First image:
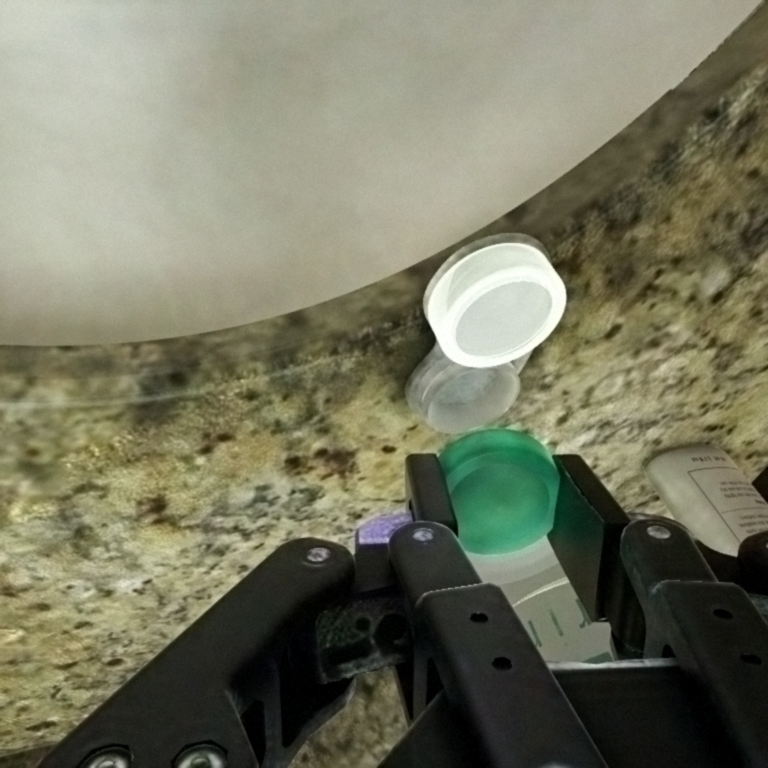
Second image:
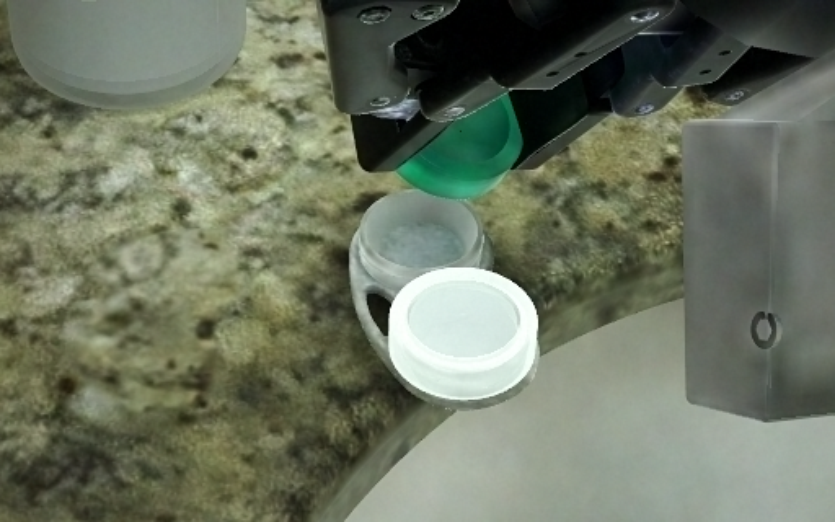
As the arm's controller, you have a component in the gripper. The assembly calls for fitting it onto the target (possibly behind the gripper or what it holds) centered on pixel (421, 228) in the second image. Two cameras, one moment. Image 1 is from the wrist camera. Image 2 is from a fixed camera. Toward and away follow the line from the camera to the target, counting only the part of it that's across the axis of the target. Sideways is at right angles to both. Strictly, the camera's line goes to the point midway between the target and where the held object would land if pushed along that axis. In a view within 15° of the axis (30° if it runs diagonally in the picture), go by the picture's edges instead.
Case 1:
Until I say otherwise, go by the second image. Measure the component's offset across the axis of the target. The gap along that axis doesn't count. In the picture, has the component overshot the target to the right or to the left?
It has overshot to the right.
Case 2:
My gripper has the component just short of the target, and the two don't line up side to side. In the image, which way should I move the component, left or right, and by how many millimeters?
Left, 3.8 mm
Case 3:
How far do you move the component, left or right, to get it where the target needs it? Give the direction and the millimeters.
3.8 mm left
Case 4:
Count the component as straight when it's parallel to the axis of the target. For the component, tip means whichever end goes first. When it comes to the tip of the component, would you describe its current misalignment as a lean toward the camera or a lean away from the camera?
Away
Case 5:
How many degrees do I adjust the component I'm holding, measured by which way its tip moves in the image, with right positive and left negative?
21°
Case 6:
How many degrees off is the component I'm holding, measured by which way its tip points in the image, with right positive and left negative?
-21°
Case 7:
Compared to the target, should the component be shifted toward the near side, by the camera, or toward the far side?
Toward the near side, 2.5 mm.
